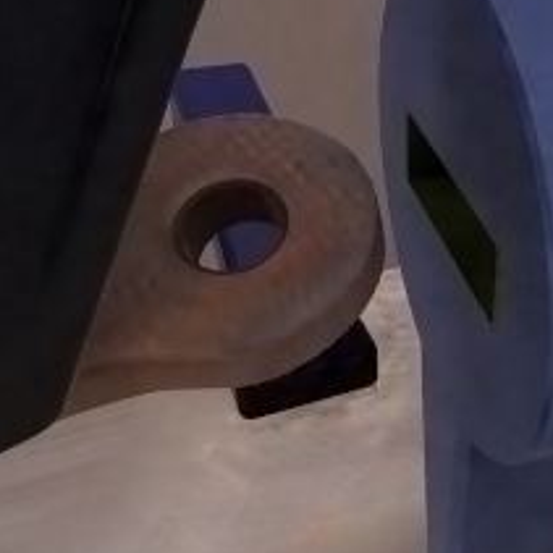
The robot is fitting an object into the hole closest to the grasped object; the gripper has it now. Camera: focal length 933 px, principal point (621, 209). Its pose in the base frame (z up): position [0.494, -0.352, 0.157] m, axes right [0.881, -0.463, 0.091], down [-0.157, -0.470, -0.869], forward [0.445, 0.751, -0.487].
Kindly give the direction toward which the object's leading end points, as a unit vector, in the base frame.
[0.98, -0.01, 0.21]
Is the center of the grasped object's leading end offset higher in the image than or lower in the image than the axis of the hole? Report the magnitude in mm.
Higher, 2.3 mm
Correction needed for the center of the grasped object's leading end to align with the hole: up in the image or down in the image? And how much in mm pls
Down, 2.3 mm
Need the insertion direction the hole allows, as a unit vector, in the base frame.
[1.00, 0.00, 0.00]
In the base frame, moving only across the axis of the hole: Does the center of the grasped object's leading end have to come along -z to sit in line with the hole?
Yes
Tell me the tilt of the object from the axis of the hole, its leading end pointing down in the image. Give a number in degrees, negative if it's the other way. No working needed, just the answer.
-10
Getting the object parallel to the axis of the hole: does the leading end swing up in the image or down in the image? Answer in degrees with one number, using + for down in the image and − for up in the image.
10
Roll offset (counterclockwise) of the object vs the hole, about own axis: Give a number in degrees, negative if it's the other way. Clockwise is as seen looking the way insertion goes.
-23
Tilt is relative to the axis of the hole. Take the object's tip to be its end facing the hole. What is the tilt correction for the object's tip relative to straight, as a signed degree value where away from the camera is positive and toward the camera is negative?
+7°
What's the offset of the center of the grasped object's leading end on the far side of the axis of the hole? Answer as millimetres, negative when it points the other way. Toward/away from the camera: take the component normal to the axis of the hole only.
-1.7
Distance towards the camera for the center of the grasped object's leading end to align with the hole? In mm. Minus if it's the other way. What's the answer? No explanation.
-1.7
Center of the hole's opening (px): (446, 209)
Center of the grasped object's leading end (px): (375, 198)
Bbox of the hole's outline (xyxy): [407, 109, 497, 326]
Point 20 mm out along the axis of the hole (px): (241, 243)
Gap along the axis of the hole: 7.4 mm
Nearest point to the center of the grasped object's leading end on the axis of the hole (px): (375, 221)
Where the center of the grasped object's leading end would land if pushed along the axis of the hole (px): (447, 187)
